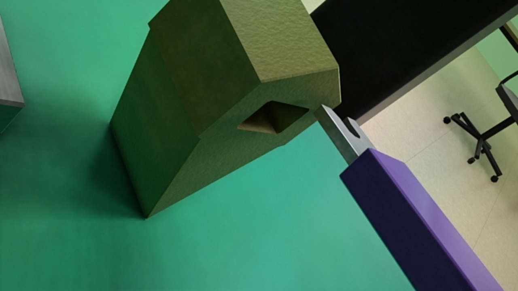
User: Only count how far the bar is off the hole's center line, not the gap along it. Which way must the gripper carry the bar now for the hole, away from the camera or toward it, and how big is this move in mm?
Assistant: Toward the camera, 7 mm.

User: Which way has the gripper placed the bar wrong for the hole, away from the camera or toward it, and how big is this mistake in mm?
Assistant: Away from the camera, 7 mm.

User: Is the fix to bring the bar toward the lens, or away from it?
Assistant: Toward the lens, 7 mm.

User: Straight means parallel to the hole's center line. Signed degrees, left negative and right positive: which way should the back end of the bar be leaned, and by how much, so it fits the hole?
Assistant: -5°

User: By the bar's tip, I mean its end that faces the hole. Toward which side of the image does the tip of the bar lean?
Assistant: Left

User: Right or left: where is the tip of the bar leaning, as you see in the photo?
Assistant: left

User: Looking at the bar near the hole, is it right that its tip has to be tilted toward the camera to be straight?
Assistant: Yes

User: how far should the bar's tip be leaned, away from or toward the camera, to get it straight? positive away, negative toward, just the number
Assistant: -15°

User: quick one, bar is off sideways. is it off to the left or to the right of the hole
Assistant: to the right

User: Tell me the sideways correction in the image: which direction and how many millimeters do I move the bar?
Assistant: Left, 16 mm
